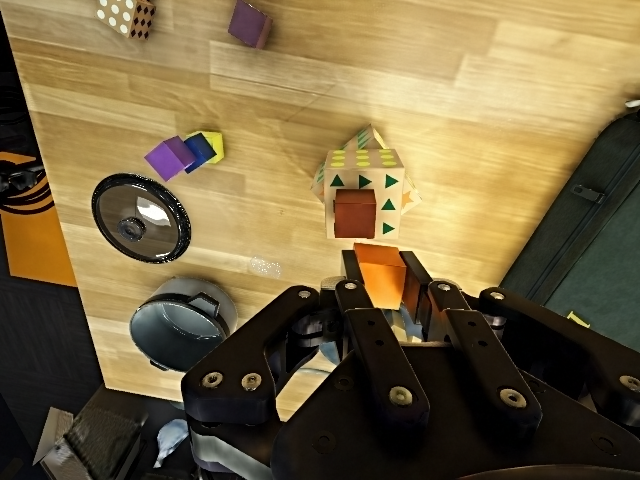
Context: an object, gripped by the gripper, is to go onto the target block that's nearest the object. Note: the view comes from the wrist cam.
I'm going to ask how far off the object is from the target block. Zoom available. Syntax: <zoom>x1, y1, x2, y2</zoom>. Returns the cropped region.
<zoom>290, 150, 440, 300</zoom>
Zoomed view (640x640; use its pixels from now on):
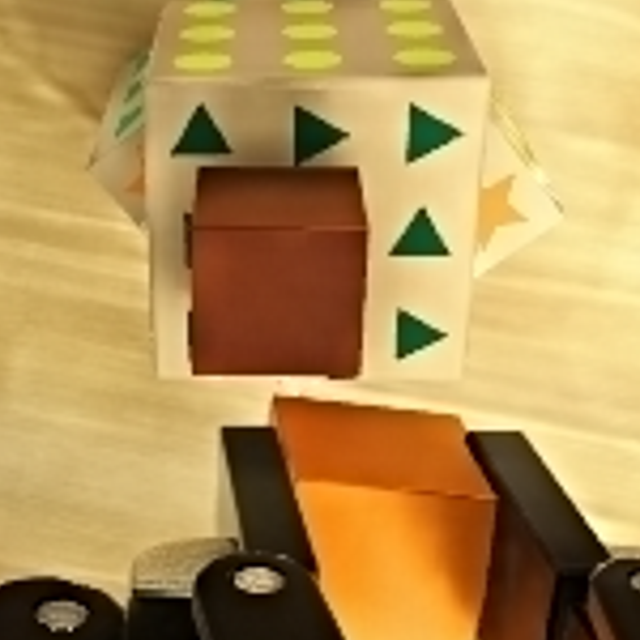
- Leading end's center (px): x=348, y=488
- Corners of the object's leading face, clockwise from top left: x=271, y=392, x=459, y=413, x=421, y=578, x=242, y=559
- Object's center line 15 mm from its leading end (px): x=367, y=541
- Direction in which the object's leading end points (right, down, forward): [-0.01, -0.38, 0.93]
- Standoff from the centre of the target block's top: 24.9 mm
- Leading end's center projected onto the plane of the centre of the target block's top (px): x=339, y=397
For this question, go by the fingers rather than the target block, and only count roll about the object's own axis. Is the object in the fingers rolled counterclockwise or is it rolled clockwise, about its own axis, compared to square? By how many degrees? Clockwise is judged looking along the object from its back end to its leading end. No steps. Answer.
6.0 degrees clockwise
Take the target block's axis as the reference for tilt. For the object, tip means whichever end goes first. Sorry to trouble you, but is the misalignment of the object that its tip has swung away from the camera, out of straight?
Yes
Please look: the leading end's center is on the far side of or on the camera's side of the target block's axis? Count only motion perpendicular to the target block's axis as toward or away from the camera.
Far side
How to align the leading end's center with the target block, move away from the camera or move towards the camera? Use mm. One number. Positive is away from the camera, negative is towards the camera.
-16.3
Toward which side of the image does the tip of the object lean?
Left
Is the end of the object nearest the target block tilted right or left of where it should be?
left
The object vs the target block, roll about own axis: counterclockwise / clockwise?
Clockwise
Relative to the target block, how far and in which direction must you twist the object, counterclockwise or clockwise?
Twist it 8.5° counterclockwise.
